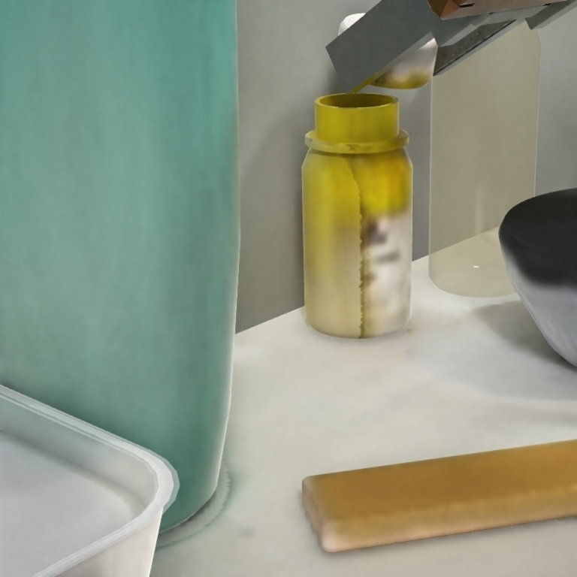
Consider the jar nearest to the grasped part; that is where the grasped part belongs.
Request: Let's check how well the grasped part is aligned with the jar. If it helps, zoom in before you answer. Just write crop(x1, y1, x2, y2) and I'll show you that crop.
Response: crop(220, 0, 480, 260)
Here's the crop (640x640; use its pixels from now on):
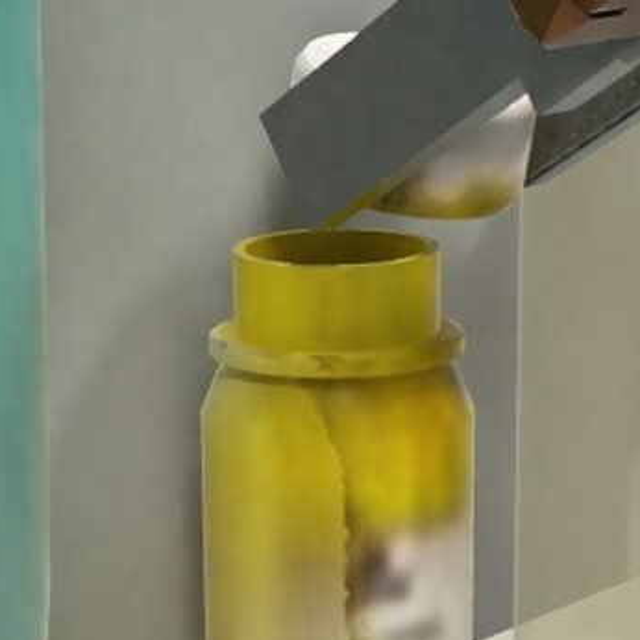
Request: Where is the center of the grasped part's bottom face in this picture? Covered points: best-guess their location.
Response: (398, 176)
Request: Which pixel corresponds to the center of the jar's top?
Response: (336, 247)
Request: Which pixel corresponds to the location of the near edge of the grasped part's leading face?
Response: (395, 217)
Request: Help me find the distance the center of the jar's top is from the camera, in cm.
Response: 37.5 cm
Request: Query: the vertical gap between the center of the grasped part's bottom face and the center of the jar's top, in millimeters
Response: 7 mm
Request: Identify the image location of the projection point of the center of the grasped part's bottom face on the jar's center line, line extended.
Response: (335, 189)
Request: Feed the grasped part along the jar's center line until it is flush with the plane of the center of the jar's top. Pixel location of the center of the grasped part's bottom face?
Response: (398, 233)
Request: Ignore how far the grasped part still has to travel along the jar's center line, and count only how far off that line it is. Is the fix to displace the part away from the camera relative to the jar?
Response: No
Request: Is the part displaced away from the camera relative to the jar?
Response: Yes
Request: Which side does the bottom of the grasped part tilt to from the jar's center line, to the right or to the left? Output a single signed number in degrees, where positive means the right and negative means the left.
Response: -11
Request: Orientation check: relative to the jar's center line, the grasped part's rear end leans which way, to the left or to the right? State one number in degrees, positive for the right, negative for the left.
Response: 11
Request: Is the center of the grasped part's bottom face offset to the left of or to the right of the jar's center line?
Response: right
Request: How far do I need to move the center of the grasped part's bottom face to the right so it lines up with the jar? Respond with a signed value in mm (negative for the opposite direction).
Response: -8
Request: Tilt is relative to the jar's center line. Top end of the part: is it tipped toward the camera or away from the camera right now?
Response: toward
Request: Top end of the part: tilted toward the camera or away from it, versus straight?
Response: Toward
